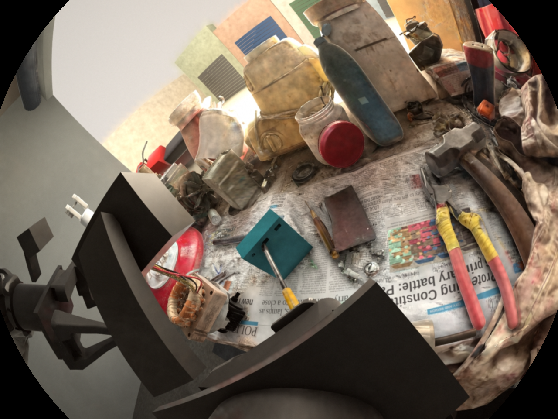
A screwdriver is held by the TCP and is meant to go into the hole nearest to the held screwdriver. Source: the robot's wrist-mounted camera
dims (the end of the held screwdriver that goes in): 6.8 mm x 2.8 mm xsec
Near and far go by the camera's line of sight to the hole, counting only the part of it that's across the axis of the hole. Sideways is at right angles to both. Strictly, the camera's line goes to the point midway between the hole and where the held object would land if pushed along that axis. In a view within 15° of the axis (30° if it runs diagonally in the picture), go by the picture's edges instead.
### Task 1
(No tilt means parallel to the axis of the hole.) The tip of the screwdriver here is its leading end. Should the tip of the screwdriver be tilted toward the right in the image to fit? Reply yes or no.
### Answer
no
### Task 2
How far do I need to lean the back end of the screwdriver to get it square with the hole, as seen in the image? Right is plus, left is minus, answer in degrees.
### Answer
7°
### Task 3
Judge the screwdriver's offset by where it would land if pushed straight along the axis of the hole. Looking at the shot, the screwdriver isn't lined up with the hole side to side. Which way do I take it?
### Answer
Right
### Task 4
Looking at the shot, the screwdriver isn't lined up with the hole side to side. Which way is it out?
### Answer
Left
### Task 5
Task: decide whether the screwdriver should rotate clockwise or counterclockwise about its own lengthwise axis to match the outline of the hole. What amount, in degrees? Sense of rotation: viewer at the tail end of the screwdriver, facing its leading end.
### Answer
Can't tell exactly from this view: somewhere between 10° clockwise and 42° counterclockwise. A closer look or another angle would help.
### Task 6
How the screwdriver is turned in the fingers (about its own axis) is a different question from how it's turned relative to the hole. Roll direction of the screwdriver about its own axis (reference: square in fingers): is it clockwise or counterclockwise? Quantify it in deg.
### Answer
Can't tell exactly from this view: somewhere between 5° clockwise and 47° counterclockwise. I'd look again from closer, or from another side.
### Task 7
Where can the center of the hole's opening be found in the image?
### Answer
(265, 241)
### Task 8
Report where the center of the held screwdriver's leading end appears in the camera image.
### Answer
(262, 244)
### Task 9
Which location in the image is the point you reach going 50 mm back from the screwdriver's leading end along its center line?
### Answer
(278, 273)
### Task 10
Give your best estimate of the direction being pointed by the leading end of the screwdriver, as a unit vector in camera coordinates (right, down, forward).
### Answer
[-0.37, -0.43, 0.82]
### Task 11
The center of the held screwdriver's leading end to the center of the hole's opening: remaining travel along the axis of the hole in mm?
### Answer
1.9 mm
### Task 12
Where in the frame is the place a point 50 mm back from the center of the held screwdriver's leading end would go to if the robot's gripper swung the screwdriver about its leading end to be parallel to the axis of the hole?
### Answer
(284, 269)
